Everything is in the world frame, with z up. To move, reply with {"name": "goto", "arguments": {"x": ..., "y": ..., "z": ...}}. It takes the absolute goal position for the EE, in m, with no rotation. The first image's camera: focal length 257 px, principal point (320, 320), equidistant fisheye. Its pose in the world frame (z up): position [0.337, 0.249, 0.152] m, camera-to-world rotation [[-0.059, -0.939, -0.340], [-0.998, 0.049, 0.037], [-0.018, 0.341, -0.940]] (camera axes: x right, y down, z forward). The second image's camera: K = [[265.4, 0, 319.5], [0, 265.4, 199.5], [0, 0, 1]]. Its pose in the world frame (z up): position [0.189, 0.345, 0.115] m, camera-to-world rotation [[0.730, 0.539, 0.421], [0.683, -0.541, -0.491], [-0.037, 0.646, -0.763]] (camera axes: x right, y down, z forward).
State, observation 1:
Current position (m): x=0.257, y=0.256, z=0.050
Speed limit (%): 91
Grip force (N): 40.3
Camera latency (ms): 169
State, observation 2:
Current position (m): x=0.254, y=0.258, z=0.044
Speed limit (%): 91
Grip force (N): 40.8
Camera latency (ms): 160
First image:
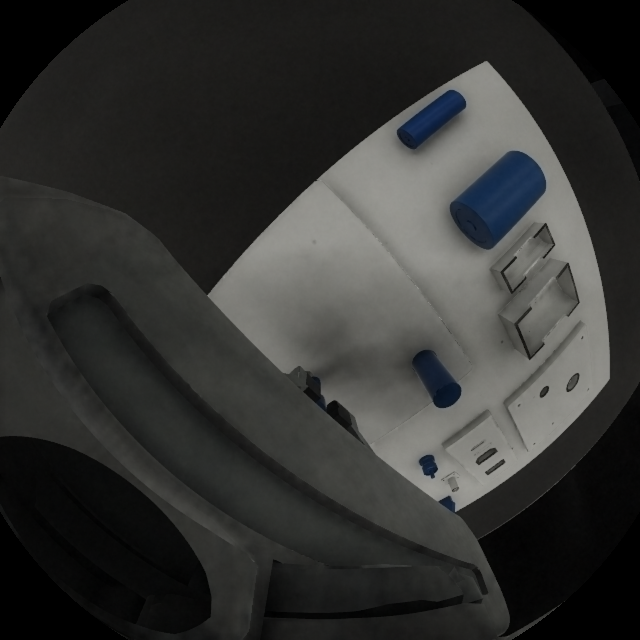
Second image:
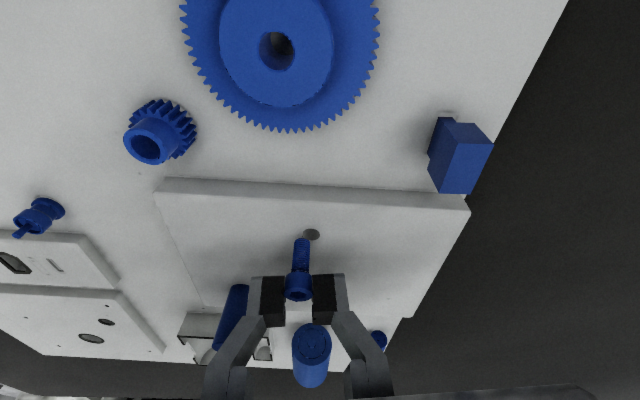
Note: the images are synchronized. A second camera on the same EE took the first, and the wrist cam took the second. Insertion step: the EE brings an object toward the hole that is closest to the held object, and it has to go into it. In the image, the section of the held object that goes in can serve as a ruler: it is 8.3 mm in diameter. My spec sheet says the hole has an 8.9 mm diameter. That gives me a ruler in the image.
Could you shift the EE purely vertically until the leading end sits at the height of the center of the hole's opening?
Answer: {"name": "goto", "arguments": {"x": 0.254, "y": 0.258, "z": 0.041}}

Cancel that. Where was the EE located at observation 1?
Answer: x=0.257, y=0.256, z=0.050

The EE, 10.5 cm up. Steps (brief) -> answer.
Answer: Now at x=0.254, y=0.258, z=0.044
Move by x=0.000, y=0.000, z=0.105
x: 0.254 + 0.000 = 0.254
y: 0.258 + 0.000 = 0.258
z: 0.044 + 0.105 = 0.149
=> {"name": "goto", "arguments": {"x": 0.254, "y": 0.258, "z": 0.149}}
